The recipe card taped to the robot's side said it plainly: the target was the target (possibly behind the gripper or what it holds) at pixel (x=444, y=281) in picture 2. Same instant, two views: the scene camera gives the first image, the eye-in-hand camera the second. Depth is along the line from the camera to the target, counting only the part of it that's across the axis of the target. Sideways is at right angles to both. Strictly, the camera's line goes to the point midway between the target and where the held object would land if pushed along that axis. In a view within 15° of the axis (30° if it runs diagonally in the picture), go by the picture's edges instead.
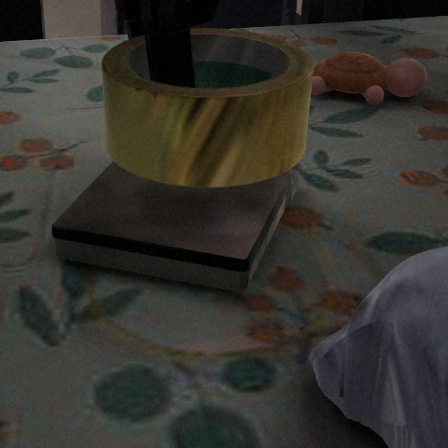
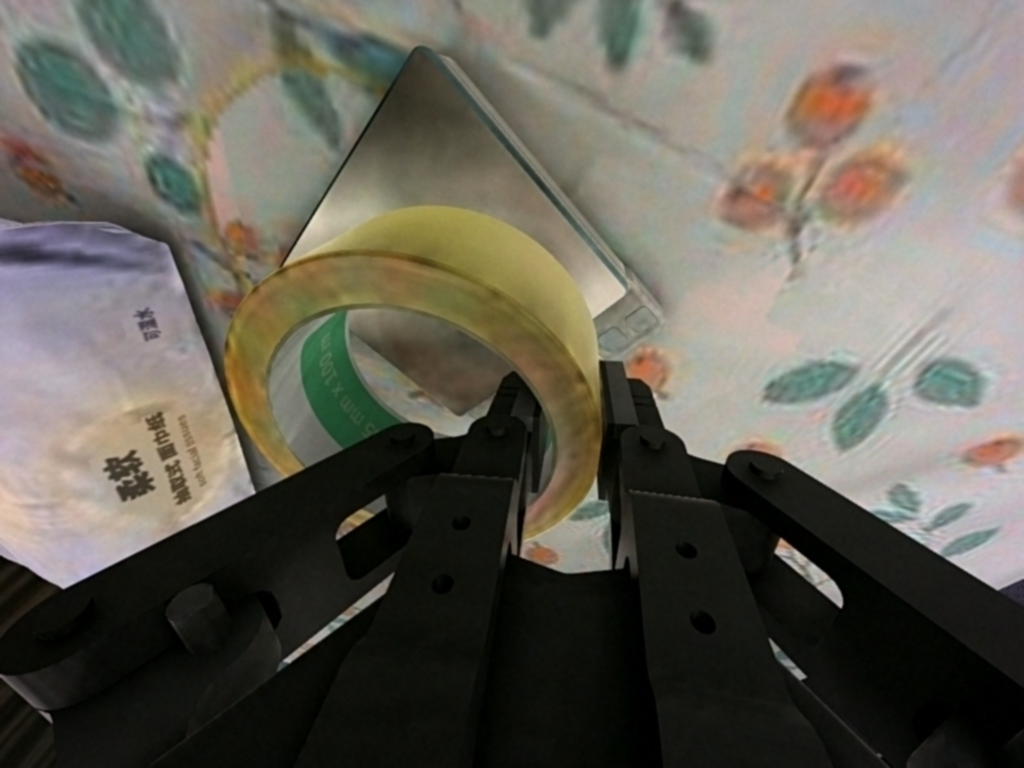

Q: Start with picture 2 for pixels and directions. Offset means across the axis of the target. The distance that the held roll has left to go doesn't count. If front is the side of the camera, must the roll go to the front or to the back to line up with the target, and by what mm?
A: To the front, 11.5 mm.

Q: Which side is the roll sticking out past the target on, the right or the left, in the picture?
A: right

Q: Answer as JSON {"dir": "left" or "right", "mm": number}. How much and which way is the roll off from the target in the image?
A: {"dir": "right", "mm": 16.4}
